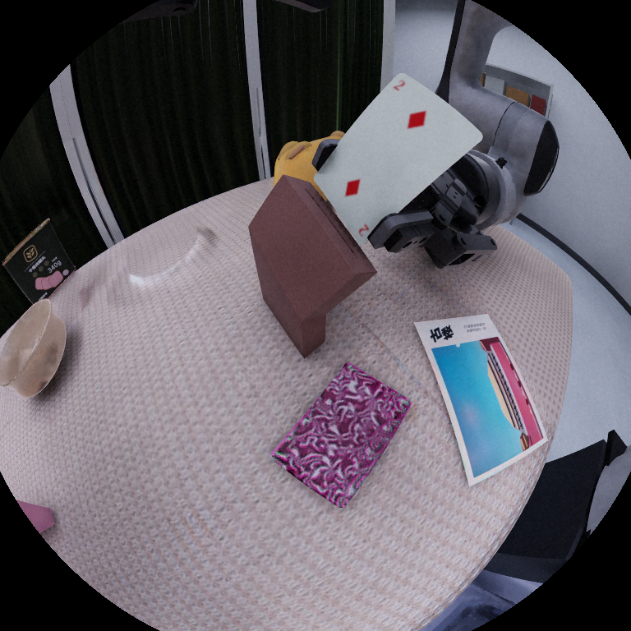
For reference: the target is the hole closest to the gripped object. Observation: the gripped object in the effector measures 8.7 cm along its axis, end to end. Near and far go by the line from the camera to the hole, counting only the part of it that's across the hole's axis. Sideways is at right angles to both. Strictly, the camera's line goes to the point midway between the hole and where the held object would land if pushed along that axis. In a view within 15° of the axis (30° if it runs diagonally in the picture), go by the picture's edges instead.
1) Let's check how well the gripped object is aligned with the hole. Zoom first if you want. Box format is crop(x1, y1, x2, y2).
crop(190, 60, 480, 350)
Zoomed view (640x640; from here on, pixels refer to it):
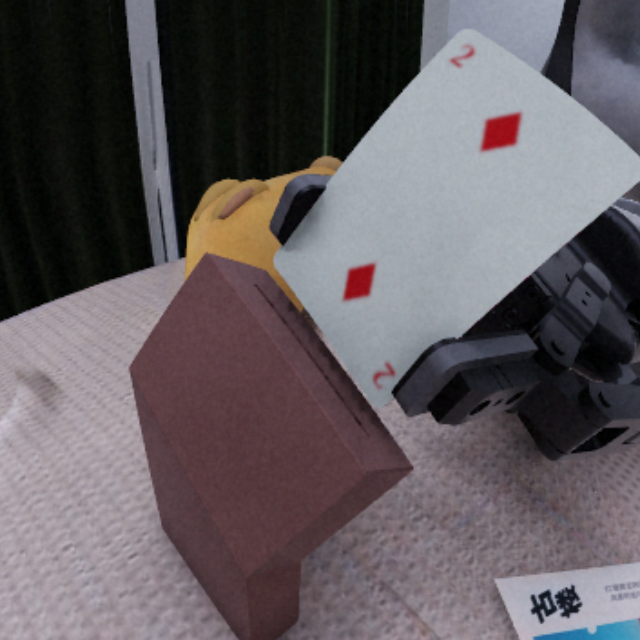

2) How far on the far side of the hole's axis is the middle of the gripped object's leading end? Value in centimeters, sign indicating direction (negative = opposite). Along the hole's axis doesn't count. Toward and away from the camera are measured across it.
+0.29

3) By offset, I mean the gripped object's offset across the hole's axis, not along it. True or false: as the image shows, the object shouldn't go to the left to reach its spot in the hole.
True

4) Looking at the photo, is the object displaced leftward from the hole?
Yes

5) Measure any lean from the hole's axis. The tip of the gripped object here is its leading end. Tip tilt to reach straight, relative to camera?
8° toward the camera.

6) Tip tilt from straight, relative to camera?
8° away from the camera.

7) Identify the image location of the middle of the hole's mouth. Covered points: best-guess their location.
(307, 352)

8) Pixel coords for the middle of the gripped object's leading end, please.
(320, 329)

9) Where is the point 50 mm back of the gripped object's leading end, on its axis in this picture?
(446, 190)

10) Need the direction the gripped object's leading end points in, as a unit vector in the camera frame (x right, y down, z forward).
[-0.53, 0.43, 0.74]

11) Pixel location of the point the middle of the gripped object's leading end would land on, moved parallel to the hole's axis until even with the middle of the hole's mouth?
(305, 345)

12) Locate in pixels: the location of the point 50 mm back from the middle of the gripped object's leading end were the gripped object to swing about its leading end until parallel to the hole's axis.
(452, 194)

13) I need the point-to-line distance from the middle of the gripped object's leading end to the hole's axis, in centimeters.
0.33 cm
